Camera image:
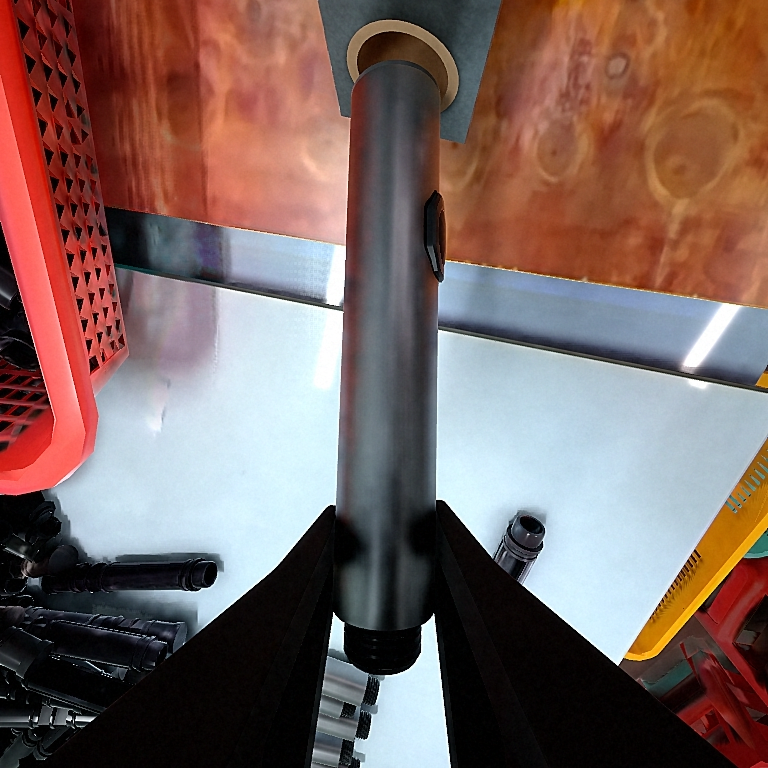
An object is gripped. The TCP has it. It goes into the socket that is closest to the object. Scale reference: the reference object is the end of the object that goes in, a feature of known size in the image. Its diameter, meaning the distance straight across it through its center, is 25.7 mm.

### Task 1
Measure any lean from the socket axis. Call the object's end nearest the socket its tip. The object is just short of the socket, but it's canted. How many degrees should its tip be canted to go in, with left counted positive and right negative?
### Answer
-12.1°

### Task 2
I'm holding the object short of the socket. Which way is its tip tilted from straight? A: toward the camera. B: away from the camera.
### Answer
B

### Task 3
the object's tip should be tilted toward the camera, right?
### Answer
yes
